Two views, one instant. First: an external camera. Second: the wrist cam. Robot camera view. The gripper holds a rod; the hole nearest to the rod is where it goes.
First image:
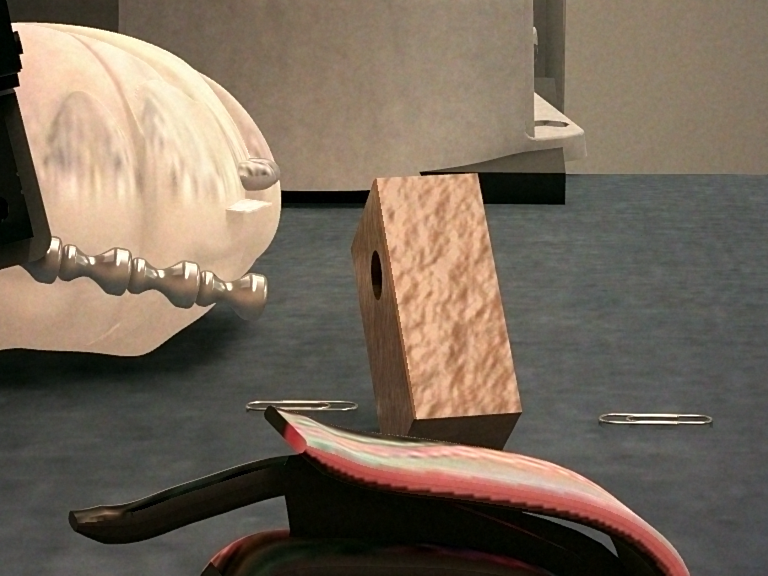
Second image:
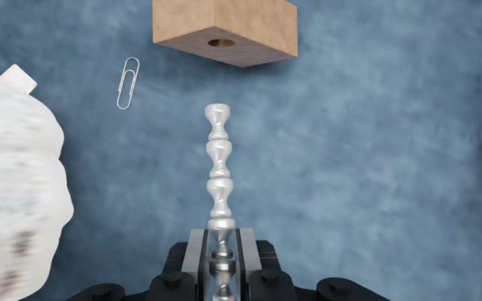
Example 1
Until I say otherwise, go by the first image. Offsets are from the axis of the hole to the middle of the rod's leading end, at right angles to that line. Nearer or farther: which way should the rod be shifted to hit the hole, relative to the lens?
Nearer
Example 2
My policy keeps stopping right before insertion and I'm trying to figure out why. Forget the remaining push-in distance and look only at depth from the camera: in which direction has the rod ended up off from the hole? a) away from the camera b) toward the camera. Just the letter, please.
a
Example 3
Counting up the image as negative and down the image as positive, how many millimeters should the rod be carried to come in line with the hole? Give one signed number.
-3.9 mm
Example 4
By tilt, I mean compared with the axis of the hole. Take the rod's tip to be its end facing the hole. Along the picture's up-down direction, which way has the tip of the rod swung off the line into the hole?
Downward
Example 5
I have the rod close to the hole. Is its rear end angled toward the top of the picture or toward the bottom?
Top
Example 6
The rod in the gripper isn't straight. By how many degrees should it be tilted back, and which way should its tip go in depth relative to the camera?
4.4°, tip toward the camera
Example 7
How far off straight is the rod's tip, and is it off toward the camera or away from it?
4.4°, away from the camera
